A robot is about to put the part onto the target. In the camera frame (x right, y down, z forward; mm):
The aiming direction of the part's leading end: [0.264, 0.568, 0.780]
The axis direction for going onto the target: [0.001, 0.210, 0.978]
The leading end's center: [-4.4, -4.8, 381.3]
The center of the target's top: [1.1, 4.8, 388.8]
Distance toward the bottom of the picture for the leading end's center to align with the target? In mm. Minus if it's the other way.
+8
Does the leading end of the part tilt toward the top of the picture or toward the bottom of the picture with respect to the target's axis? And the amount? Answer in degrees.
down, 23 degrees
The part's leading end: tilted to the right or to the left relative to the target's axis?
right
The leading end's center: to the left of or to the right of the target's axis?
left
